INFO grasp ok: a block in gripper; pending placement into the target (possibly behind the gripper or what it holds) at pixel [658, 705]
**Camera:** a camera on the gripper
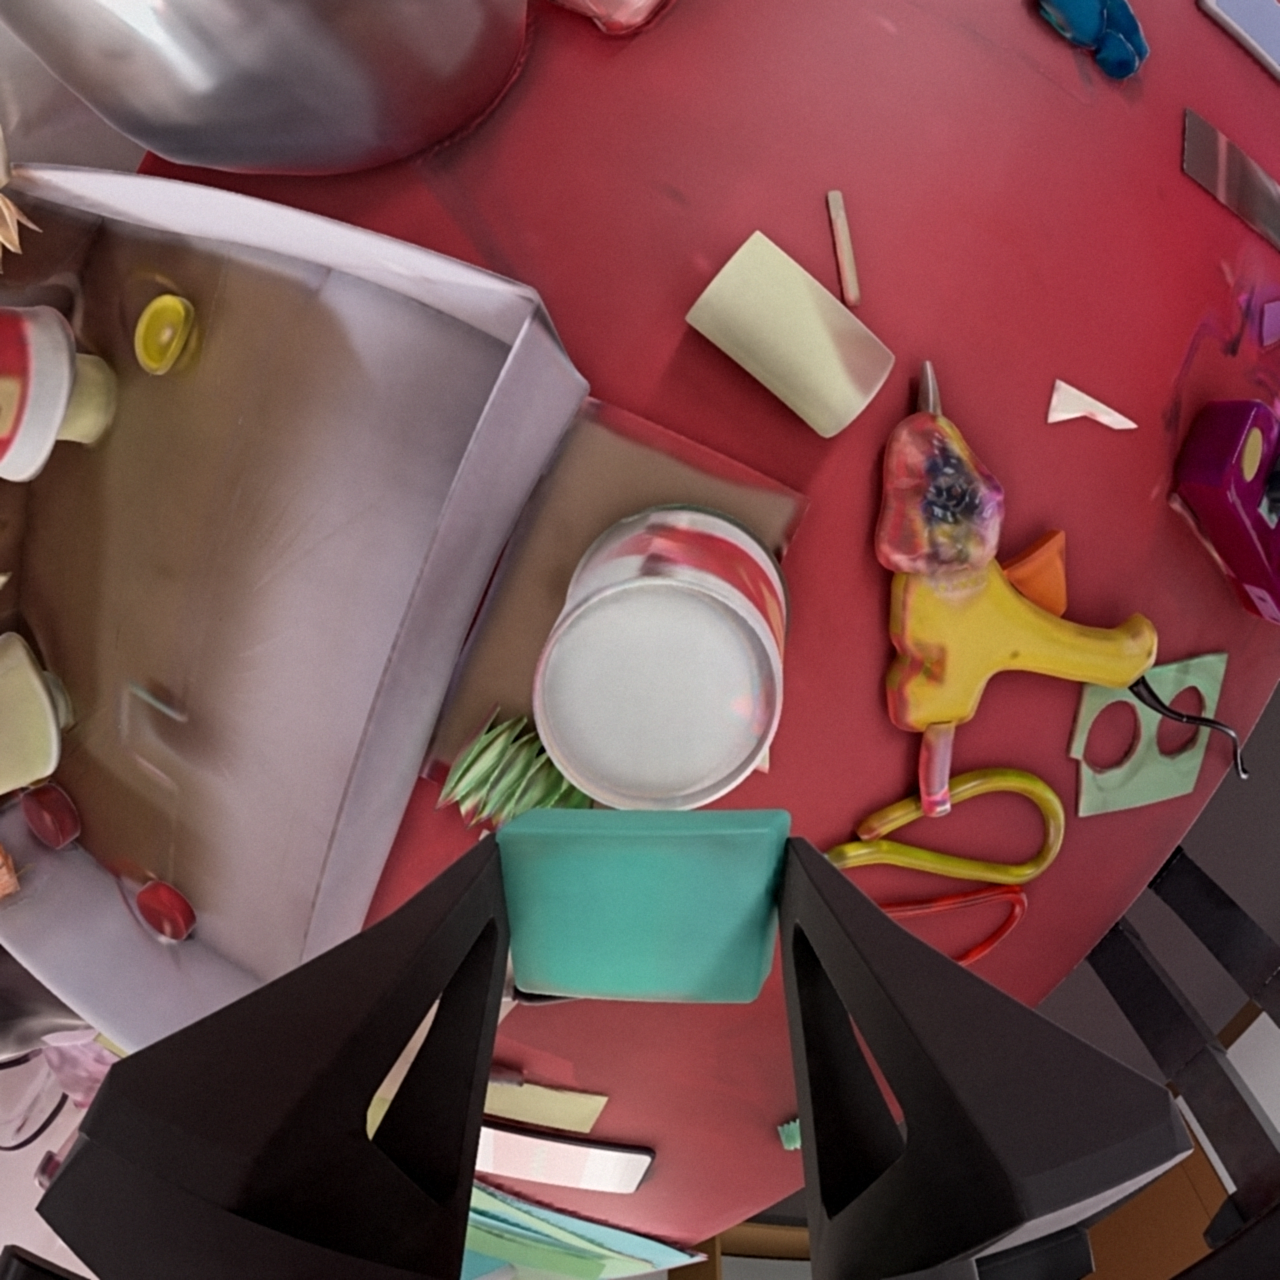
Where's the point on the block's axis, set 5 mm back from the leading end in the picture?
(654, 918)

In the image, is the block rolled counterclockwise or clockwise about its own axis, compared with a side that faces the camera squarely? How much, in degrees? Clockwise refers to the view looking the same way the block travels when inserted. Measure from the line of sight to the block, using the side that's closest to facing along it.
Counterclockwise, 1 degree

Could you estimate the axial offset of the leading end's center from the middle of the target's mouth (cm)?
3.1 cm

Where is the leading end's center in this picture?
(655, 901)

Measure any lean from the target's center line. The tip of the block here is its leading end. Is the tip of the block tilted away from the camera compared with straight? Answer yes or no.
yes

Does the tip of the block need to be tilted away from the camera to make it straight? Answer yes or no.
no

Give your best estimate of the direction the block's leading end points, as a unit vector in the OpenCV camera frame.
[0.03, -0.25, 0.97]

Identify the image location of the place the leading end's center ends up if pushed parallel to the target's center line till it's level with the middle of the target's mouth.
(657, 813)

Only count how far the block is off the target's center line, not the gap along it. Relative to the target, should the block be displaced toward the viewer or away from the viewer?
Toward the viewer

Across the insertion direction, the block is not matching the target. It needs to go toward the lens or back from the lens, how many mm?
Toward the lens, 27 mm.

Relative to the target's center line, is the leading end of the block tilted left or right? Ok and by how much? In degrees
0 degrees

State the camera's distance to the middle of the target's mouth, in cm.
13.1 cm
